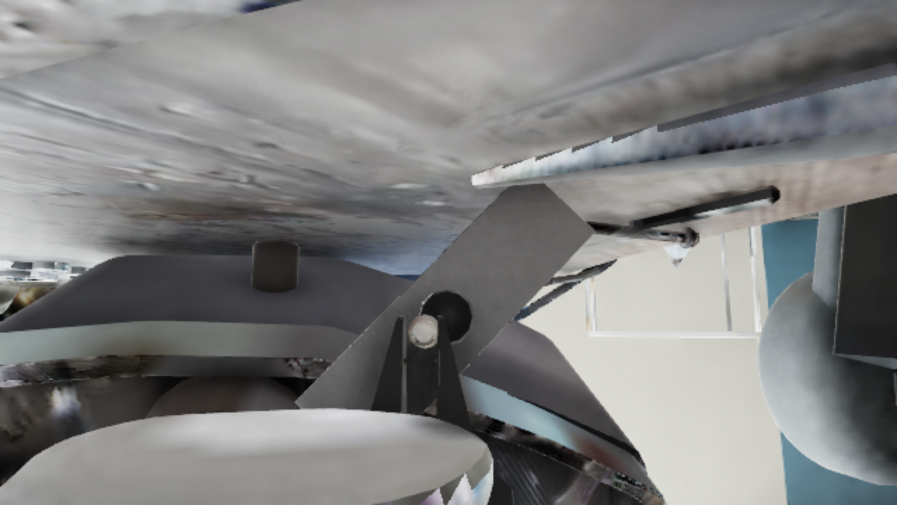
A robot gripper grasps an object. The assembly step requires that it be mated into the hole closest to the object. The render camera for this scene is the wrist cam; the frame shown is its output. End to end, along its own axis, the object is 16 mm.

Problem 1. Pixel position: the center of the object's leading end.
(425, 331)
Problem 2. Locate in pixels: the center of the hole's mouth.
(447, 317)
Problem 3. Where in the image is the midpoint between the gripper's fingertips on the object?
(424, 311)
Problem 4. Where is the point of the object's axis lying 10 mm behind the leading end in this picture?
(424, 332)
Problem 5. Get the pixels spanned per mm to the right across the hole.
4.3
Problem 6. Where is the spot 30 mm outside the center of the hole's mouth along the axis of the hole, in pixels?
(451, 318)
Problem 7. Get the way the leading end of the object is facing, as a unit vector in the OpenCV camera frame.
[-0.03, 0.13, 0.99]
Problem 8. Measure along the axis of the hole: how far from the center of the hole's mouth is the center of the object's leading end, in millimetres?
Hard to tell from nearly end-on: roughly 0 to 5 mm. A look from the side would help.
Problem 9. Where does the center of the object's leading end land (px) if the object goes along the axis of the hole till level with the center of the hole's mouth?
(425, 330)
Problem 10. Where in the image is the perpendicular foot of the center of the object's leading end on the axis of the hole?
(447, 317)
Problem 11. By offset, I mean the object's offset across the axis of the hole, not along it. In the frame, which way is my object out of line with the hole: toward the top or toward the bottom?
bottom
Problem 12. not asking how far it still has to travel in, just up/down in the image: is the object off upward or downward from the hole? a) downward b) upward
a
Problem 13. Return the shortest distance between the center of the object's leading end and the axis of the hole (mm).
5.9
